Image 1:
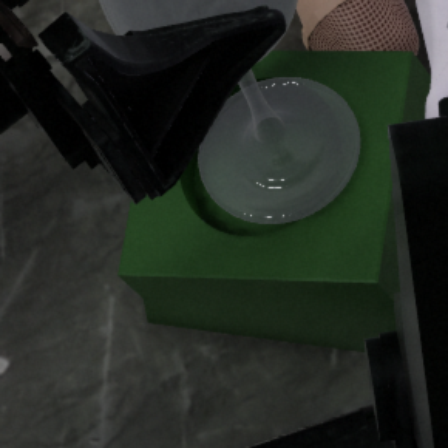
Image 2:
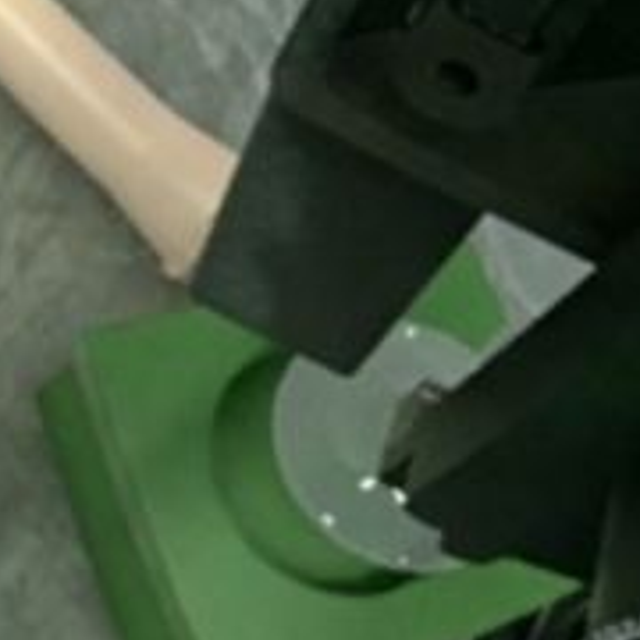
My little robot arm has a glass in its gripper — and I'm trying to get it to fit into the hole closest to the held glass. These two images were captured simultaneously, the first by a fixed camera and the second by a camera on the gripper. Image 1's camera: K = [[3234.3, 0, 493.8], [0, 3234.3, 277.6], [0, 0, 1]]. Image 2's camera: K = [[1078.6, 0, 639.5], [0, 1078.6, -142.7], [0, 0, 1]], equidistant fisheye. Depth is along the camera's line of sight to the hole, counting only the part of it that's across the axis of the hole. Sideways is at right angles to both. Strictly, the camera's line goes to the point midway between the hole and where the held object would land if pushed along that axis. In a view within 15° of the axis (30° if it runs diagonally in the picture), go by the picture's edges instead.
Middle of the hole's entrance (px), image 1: (259, 156)
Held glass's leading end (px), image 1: (280, 152)
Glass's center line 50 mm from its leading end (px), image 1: (252, 93)
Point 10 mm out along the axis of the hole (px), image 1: (251, 147)
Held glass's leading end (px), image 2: (404, 444)
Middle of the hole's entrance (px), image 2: (349, 459)
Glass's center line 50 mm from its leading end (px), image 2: (484, 369)
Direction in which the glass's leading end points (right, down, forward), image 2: [-0.51, 0.72, 0.48]
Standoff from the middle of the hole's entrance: 8.2 mm
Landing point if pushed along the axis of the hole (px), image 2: (394, 450)
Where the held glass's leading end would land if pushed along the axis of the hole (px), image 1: (286, 160)
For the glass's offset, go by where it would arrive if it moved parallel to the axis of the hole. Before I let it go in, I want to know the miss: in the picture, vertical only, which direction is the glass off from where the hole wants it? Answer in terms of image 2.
Up
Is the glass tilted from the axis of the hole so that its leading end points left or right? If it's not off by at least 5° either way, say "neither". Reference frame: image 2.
neither
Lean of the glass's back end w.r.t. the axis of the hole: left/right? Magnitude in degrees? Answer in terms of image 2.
Right, 1°
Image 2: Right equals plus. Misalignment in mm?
11.6 mm
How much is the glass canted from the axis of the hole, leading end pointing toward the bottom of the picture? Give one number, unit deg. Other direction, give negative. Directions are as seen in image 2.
+8
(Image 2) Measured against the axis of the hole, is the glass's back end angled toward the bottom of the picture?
No
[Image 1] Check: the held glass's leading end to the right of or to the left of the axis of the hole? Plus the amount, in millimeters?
Right, 7.5 mm
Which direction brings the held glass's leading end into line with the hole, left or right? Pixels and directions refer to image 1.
Left
